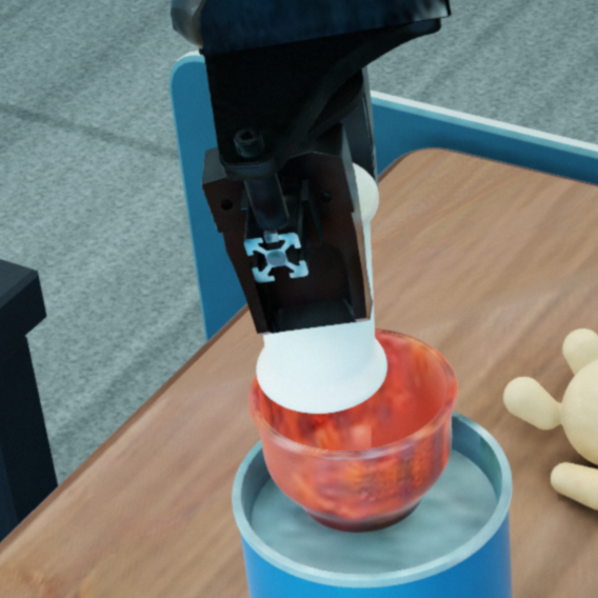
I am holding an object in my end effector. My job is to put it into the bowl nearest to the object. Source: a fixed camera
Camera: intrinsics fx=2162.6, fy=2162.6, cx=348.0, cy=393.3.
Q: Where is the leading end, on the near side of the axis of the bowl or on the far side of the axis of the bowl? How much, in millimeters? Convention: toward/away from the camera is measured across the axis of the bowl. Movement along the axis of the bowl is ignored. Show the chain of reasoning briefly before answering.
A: Leading end at (321, 370), bowl at (352, 388)
Gap along the axis ≈ 3.0 mm
Pushed straight in, it lands at (323, 380)
Its miss has a component of 11.0 px to the far side
Scale that way ≈ 2.72 px/mm
Offset = 11.0 / 2.72 = 4.0 mm
So: 4.0 mm to the far side
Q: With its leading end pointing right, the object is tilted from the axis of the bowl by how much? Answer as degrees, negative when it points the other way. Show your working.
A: Leading end at (321, 370)
10 mm back along its center line: (319, 336)
If it were straight, that would be at (318, 334)
The difference has a component of 1.1 px right
At about 4.51 px/mm, that's 1.1 / 4.51 = 0.2 mm
Its top leans asin(0.2 / 10) = 1° that way, so its leading end points left
So: -1
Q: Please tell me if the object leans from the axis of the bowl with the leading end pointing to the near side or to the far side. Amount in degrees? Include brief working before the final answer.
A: If it were straight, the object would be seen about 53° from end-on
It's seen about 49° from end-on
Its top leans 53 - 49 = 4° to the near side, so its leading end points to the far side
So: 4 degrees to the far side
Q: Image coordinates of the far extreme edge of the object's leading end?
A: (318, 328)
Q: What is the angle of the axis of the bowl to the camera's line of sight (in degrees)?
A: 52
